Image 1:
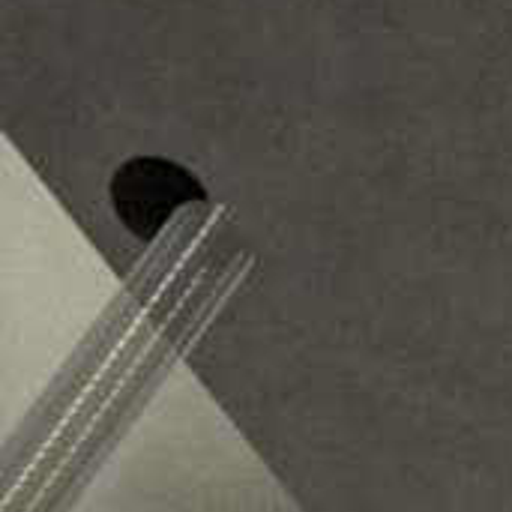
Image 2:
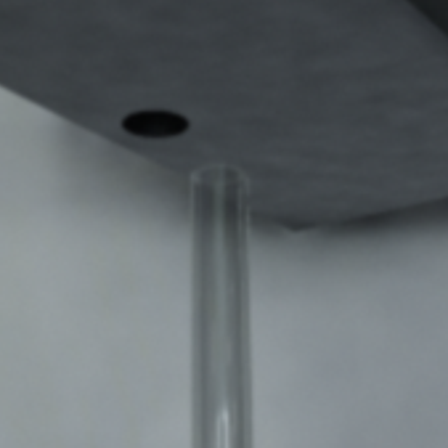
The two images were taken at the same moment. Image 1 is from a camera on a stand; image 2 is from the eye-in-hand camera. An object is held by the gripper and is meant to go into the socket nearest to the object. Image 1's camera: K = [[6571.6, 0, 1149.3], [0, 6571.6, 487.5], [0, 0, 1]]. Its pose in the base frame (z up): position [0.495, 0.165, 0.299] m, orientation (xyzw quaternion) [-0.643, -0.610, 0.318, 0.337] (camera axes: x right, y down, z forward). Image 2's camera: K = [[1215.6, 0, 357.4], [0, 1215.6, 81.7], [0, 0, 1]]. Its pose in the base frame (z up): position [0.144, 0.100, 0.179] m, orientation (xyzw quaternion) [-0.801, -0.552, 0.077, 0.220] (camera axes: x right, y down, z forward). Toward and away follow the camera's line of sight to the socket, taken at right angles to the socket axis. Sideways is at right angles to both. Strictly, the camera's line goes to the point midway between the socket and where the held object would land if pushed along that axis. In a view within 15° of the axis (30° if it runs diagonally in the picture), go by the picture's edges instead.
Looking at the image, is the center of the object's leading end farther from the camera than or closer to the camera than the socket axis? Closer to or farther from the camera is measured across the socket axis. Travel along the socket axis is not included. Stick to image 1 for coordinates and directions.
Closer

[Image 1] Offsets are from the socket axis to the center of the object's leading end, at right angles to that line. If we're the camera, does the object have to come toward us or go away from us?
away from us

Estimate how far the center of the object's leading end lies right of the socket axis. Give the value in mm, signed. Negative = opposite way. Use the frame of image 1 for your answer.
4.5

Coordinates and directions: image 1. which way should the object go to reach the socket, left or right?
left

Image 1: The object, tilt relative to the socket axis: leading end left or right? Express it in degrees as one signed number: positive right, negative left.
-1

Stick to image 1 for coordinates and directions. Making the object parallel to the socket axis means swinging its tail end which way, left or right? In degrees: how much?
Left, 1°
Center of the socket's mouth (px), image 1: (161, 203)
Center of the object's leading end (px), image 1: (212, 240)
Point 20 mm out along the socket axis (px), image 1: (47, 348)
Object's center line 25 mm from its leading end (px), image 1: (72, 430)
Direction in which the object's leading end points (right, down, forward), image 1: [0.27, -0.55, 0.79]
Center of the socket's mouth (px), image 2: (155, 124)
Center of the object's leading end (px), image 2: (218, 174)
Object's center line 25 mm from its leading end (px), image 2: (221, 388)
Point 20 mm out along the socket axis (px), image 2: (151, 283)
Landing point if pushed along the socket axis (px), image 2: (218, 114)
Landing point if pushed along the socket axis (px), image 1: (254, 184)
